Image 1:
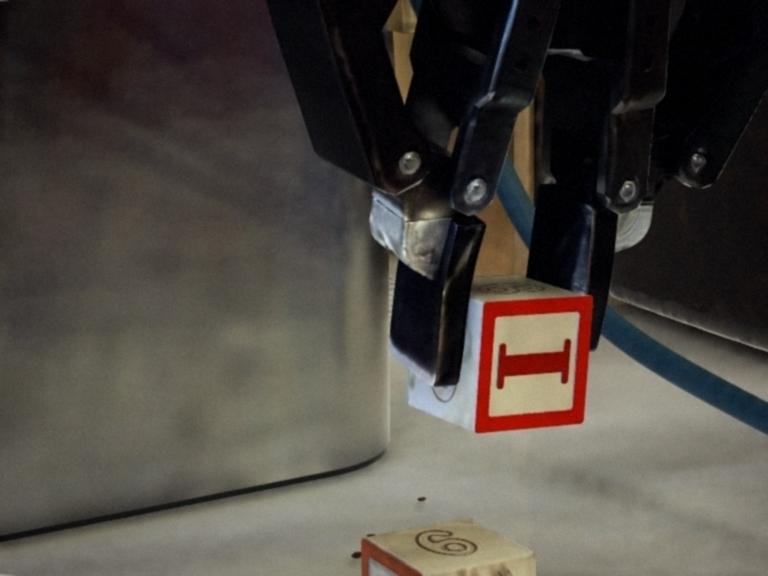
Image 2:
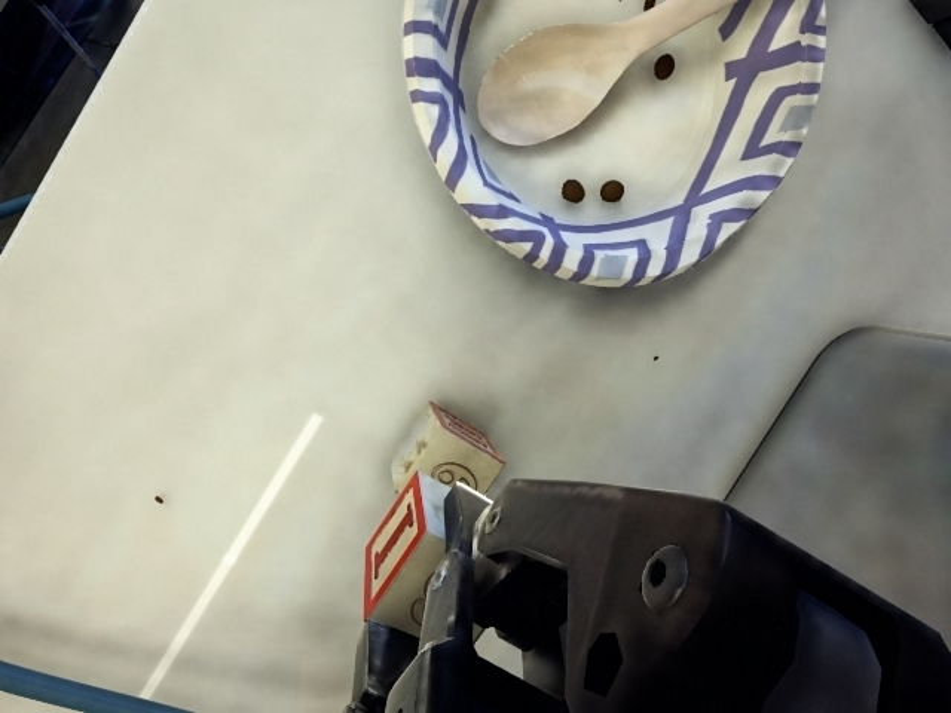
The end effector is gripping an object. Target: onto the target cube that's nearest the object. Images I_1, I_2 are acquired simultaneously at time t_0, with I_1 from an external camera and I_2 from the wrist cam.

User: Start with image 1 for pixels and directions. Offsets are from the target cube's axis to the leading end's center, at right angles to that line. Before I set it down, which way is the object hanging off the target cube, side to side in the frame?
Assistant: Right
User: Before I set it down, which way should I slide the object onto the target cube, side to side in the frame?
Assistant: Left
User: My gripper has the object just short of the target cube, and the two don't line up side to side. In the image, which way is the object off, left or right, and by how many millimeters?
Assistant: Right, 11 mm
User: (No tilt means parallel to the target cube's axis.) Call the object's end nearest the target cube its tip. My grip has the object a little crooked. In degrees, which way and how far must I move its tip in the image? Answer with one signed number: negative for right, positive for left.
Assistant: -3°
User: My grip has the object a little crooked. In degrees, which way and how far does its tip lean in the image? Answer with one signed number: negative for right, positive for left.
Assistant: 3°
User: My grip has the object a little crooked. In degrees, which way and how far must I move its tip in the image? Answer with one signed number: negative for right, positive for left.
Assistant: -3°
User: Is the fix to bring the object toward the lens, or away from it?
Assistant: Away from the lens, 5 mm.
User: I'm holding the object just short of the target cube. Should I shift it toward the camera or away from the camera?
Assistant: I should shift it away from the camera.
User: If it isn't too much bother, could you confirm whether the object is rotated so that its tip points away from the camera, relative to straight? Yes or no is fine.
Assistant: No
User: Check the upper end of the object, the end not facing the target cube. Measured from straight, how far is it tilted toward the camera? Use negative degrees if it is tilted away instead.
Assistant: -4°
